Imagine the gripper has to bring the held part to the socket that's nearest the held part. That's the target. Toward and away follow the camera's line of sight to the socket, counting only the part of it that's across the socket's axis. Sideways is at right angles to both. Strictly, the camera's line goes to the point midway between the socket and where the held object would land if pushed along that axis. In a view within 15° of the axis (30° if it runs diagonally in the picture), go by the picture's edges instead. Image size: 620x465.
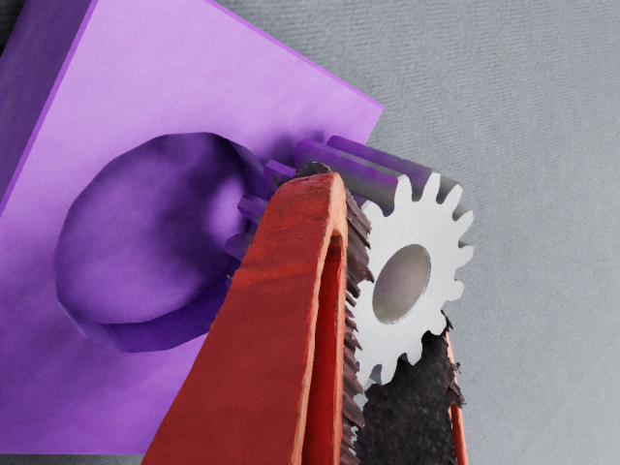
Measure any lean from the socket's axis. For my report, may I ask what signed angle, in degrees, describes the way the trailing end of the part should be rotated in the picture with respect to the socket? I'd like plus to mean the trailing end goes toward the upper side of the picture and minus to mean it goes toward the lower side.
-7°
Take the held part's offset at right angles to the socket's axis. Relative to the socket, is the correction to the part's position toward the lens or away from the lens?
Toward the lens
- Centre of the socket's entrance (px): [176, 248]
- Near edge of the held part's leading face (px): [249, 180]
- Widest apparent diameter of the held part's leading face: 208 px
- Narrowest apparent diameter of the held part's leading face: 141 px
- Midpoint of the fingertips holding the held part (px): [357, 248]
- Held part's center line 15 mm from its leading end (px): [360, 263]
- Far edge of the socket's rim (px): [246, 299]
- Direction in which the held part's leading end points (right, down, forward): [-0.66, -0.33, 0.67]
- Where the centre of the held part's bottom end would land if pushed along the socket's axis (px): [291, 224]
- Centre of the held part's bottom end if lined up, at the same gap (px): [191, 262]
